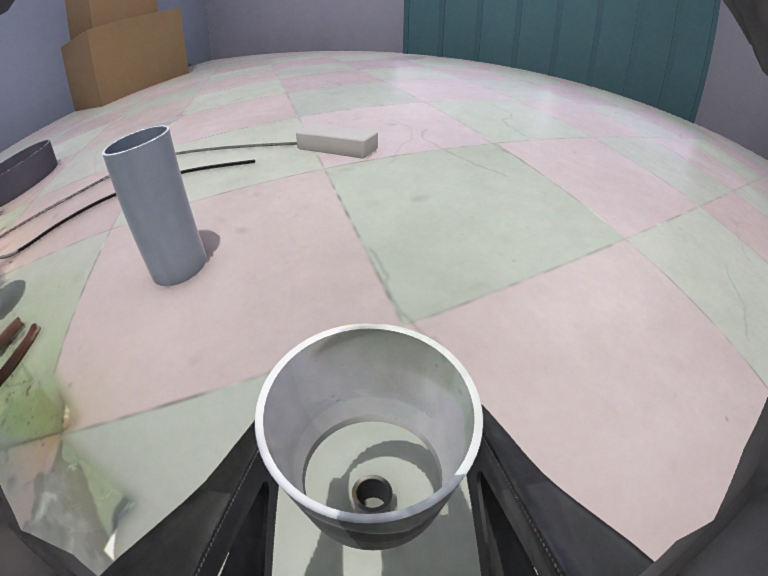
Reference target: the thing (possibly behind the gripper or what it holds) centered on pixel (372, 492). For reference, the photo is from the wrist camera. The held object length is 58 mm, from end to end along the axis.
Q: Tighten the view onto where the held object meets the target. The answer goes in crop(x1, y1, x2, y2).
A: crop(230, 336, 470, 576)
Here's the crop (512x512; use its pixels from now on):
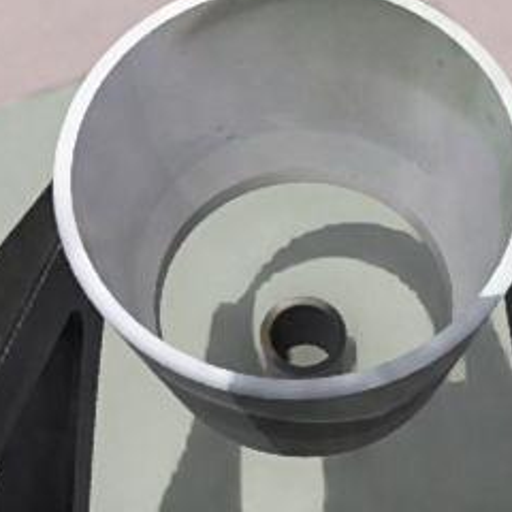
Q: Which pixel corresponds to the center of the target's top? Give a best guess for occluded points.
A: [303, 334]
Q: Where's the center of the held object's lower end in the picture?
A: [303, 308]
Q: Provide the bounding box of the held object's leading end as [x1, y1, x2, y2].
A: [150, 174, 459, 457]
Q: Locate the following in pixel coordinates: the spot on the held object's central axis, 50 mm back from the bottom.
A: [296, 187]
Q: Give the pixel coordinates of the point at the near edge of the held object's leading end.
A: [314, 457]
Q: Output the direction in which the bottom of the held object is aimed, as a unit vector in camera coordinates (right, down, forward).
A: [-0.01, 0.73, 0.68]
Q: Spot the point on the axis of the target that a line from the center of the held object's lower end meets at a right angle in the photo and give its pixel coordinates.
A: [300, 291]
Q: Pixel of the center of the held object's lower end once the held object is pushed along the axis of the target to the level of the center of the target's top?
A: [306, 348]
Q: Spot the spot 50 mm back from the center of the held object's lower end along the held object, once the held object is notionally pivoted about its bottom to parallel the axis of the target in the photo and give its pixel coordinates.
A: [296, 183]
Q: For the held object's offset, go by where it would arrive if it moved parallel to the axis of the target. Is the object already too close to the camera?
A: Yes
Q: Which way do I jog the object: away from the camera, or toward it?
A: away
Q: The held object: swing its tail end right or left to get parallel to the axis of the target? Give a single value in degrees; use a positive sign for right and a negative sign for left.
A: 0.0
